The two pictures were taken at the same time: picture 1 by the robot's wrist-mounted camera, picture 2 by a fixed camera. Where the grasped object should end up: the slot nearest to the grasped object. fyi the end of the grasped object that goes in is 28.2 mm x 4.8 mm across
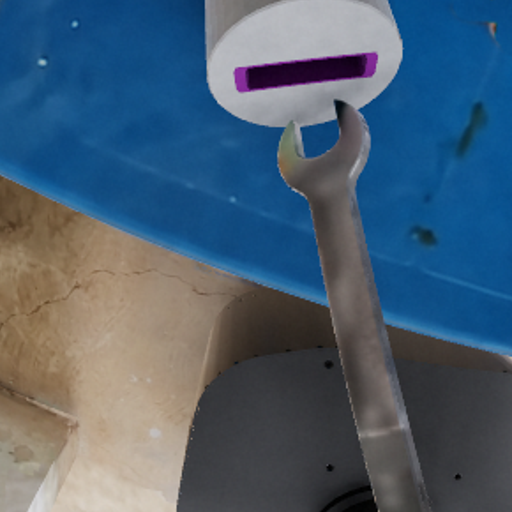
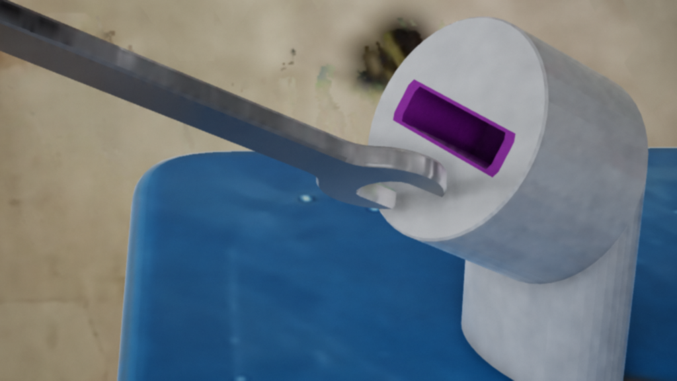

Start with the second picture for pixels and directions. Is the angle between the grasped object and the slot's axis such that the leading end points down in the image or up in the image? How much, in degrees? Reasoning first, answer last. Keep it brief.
Leading end at [419, 193]
50 mm back along its center line: [252, 126]
If it were straight, that would be at [256, 122]
The difference has a component of 5.0 px down in the image
At about 4.93 px/mm, that's 5.0 / 4.93 = 1.0 mm
Its back end leans asin(1.0 / 50) = 1° that way, so its leading end points up in the image
So: Up, 1°
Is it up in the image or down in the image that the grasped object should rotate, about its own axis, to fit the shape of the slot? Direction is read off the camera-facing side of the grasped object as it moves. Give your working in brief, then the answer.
Across its leading end, its midline runs from [419, 204] to [420, 183]
Matched to the slot, that would run from [414, 203] to [424, 184]
So it's rolled about 33° up in the image
So: Down
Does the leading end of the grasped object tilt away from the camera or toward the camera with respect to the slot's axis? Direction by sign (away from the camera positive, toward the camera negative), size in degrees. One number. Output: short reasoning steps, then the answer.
Leading end at [419, 193]
50 mm back along its center line: [252, 126]
If it were straight, that would be at [256, 122]
The difference has a component of 2.6 px away from the camera
At about 3.04 px/mm, that's 2.6 / 3.04 = 0.9 mm
Its back end leans asin(0.9 / 50) = 1° that way, so its leading end points toward the camera
So: -1
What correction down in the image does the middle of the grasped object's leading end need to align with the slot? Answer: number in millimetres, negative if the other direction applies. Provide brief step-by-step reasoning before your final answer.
Leading end at [419, 193], slot at [451, 126]
Gap along the axis ≈ 1.7 mm
Pushed straight in, it lands at [424, 196]
Its miss has a component of 74.3 px down in the image
Scale that way ≈ 4.49 px/mm
Offset = 74.3 / 4.49 = 16.5 mm
So: -16.5
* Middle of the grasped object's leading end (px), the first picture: [315, 111]
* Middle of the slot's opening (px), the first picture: [306, 72]
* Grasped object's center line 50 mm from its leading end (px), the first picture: [348, 278]
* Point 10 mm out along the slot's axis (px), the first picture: [312, 102]
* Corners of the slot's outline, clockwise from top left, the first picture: [244, 68], [368, 54], [364, 75], [247, 90]
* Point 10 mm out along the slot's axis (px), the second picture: [422, 112]
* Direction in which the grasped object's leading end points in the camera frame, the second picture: [0.71, 0.27, 0.65]
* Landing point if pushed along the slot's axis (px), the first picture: [314, 106]
